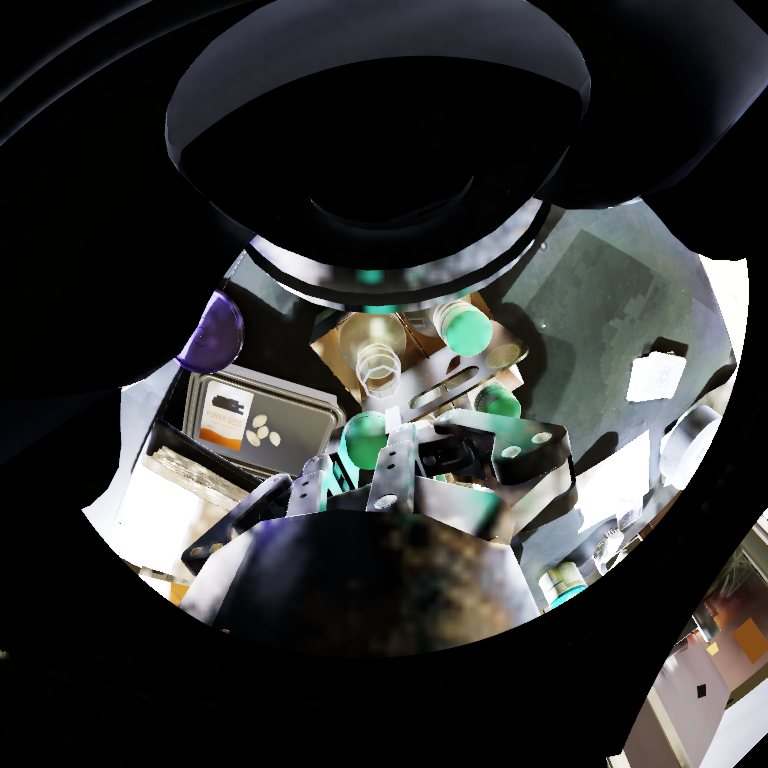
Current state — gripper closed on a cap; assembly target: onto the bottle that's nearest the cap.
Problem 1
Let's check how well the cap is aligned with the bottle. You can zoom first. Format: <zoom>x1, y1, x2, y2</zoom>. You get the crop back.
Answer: <zoom>310, 320, 480, 490</zoom>
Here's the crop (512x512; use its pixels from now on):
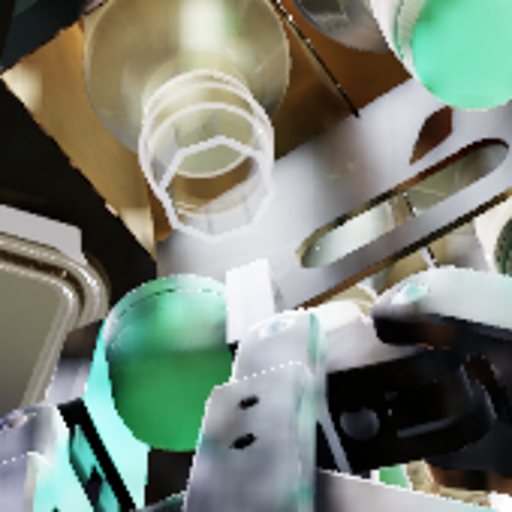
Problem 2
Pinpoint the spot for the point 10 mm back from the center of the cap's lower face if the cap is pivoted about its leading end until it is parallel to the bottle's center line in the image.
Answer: [180, 361]
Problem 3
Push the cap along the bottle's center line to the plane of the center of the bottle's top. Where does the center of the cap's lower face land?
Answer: [171, 292]
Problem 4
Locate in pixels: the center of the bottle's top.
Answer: [217, 190]
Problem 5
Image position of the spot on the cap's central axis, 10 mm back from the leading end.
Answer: [184, 370]
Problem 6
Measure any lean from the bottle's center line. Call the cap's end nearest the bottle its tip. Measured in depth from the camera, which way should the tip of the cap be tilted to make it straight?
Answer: Away from the camera
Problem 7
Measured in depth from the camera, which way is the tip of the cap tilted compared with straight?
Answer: Toward the camera
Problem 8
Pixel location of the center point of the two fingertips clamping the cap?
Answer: [188, 343]
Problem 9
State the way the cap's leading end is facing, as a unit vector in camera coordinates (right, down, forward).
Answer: [-0.17, -0.60, 0.78]
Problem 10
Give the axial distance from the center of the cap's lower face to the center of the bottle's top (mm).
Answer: 12
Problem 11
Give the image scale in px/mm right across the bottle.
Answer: 5.7
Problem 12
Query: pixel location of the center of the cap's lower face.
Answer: [176, 329]
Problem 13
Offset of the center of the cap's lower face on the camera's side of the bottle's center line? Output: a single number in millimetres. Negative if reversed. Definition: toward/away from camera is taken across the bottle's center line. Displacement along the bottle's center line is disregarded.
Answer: -19
